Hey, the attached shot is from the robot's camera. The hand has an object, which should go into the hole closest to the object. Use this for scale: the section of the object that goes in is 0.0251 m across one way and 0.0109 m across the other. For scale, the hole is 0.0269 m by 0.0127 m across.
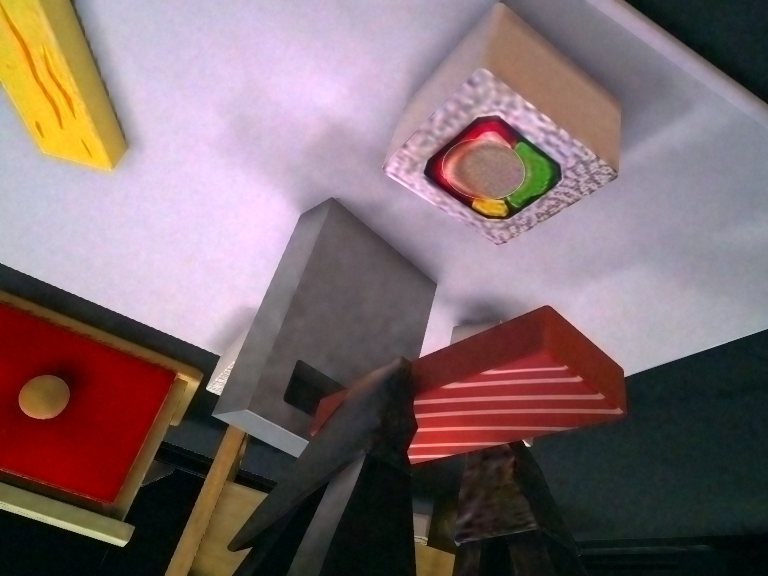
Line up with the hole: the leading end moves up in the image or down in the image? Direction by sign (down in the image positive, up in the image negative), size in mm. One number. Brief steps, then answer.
Leading end at (349, 435), hole at (326, 400)
Gap along the axis ≈ 4.9 mm
Pushed straight in, it lands at (338, 436)
Its miss has a component of 37.9 px down in the image
Scale that way ≈ 3.61 px/mm
Offset = 37.9 / 3.61 = 10.5 mm
Answer: -10.5
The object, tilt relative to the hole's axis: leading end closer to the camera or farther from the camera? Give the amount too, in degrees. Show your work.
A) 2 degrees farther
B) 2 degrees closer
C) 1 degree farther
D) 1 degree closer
Leading end at (349, 435)
50 mm back along its center line: (486, 393)
If it were straight, that would be at (498, 423)
The difference has a component of 5.4 px closer to the camera
At about 2.77 px/mm, that's 5.4 / 2.77 = 1.9 mm
Its rear end leans asin(1.9 / 50) = 2° that way, so its leading end points farther from the camera
Answer: A
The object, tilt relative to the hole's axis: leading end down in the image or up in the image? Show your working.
Leading end at (349, 435)
50 mm back along its center line: (486, 393)
If it were straight, that would be at (498, 423)
The difference has a component of 31.4 px up in the image
At about 4.79 px/mm, that's 31.4 / 4.79 = 6.6 mm
Its rear end leans asin(6.6 / 50) = 8° that way, so its leading end points down in the image
Answer: down
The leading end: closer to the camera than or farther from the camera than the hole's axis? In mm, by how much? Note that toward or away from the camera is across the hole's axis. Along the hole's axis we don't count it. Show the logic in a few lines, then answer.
Leading end at (349, 435), hole at (326, 400)
Gap along the axis ≈ 4.9 mm
Pushed straight in, it lands at (338, 436)
Its miss has a component of 8.2 px farther from the camera
Scale that way ≈ 2.8 px/mm
Offset = 8.2 / 2.8 = 2.9 mm
Answer: farther, 2.9 mm
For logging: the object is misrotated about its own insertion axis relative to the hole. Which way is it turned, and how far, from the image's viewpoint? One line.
clockwise 2 degrees
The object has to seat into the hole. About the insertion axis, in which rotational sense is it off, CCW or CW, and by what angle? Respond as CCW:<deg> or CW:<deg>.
CW:2
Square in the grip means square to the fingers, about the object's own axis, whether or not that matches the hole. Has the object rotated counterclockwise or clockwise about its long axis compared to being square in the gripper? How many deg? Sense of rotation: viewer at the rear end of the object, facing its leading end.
clockwise, 1 degree
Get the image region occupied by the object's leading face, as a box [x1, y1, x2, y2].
[307, 398, 387, 472]
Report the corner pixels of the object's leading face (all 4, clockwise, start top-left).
(319, 398), (387, 436), (379, 472), (307, 434)
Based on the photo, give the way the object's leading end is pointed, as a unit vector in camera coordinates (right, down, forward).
[-0.63, 0.37, 0.69]
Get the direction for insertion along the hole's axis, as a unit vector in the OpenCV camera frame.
[-0.68, 0.24, 0.69]
